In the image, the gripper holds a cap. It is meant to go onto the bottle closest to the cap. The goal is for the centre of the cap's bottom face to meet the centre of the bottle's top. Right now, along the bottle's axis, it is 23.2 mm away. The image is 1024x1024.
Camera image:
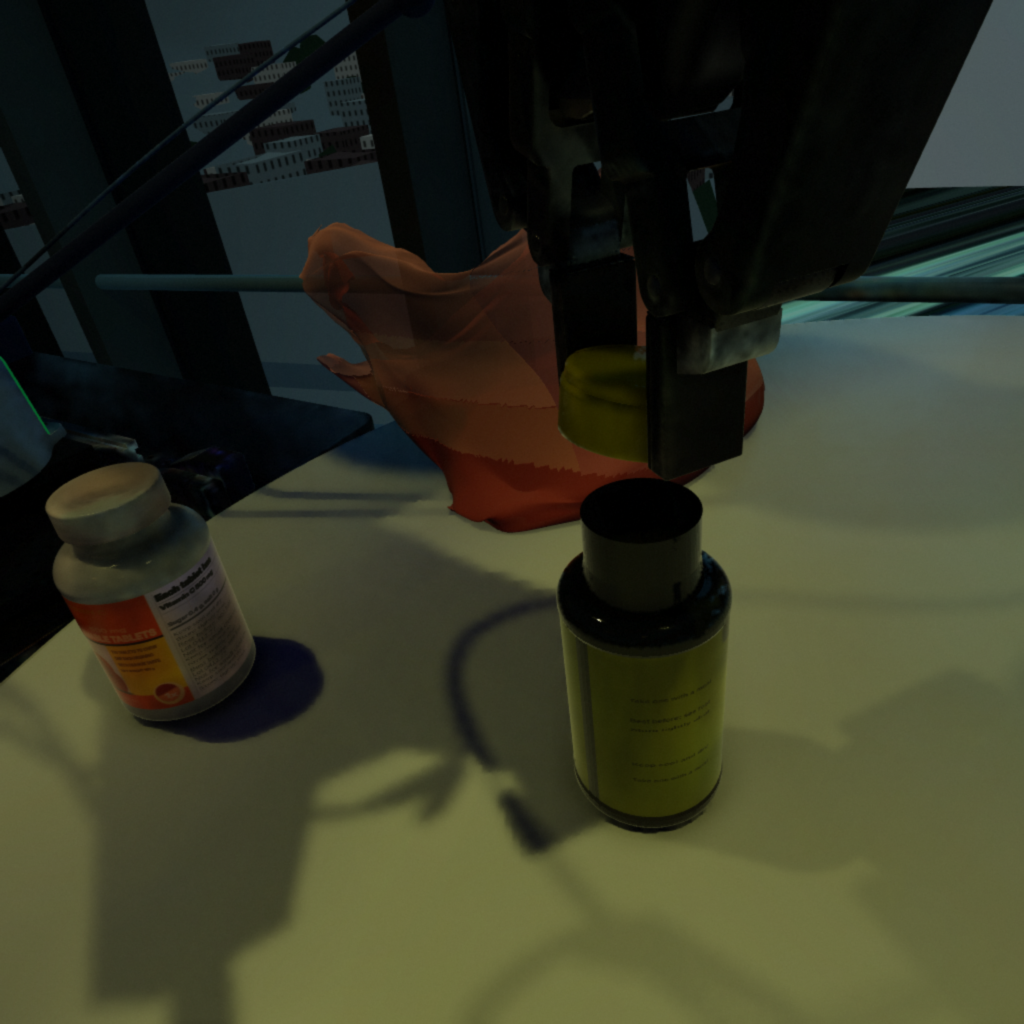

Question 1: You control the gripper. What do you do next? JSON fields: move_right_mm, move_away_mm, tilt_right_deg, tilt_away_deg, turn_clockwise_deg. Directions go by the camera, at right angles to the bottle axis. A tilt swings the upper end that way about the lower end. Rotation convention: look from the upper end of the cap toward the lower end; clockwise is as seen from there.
{"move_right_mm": 0.6, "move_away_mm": -0.1, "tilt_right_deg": -9, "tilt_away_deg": -6, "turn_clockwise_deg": 0}

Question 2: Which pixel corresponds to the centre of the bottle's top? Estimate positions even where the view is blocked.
[640, 508]

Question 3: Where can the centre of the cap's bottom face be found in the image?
[636, 431]

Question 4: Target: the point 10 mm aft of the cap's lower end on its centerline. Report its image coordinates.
[641, 393]

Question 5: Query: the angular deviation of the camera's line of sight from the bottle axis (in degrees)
57

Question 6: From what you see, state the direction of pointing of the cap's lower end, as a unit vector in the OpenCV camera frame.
[-0.06, 0.88, 0.46]

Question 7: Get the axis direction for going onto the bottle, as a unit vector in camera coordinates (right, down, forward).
[0.11, 0.84, 0.53]

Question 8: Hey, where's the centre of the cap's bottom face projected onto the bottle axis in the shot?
[638, 431]

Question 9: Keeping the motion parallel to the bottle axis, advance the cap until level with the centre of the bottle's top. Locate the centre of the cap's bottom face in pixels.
[638, 508]
